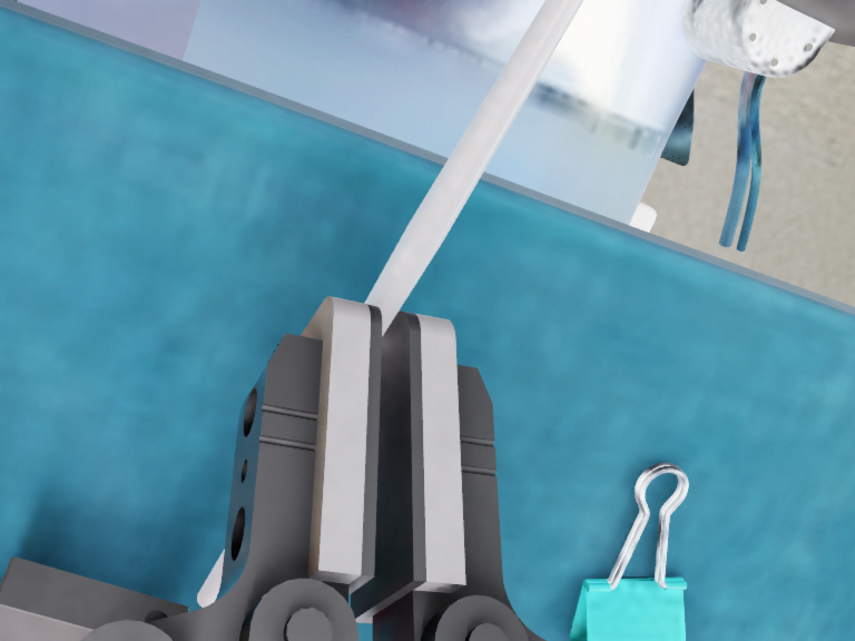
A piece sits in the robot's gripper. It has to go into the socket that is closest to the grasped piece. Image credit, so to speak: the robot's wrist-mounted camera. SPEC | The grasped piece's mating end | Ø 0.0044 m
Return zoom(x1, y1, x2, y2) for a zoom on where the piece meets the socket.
zoom(130, 501, 270, 641)
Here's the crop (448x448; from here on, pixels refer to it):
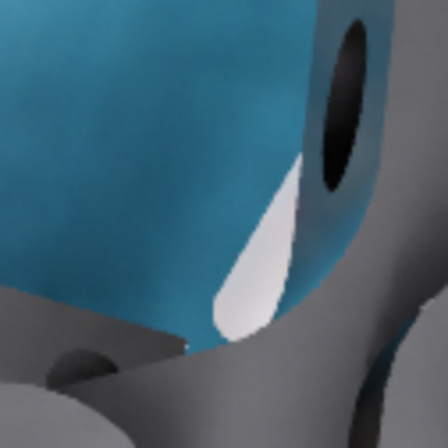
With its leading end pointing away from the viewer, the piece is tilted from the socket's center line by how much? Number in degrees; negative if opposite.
+12
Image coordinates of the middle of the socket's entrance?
(85, 384)
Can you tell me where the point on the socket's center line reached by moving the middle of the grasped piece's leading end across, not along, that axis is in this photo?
(147, 267)
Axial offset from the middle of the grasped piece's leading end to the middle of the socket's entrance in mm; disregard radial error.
14 mm
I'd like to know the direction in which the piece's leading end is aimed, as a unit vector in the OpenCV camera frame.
[-0.39, 0.59, 0.71]
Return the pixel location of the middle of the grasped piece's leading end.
(244, 316)
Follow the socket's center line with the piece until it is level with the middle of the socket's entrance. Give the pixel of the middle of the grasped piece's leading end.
(179, 430)
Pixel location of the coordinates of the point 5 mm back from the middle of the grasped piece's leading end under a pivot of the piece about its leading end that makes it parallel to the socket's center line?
(269, 272)
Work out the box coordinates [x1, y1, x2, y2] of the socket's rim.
[46, 349, 123, 418]
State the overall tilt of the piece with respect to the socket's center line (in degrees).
12
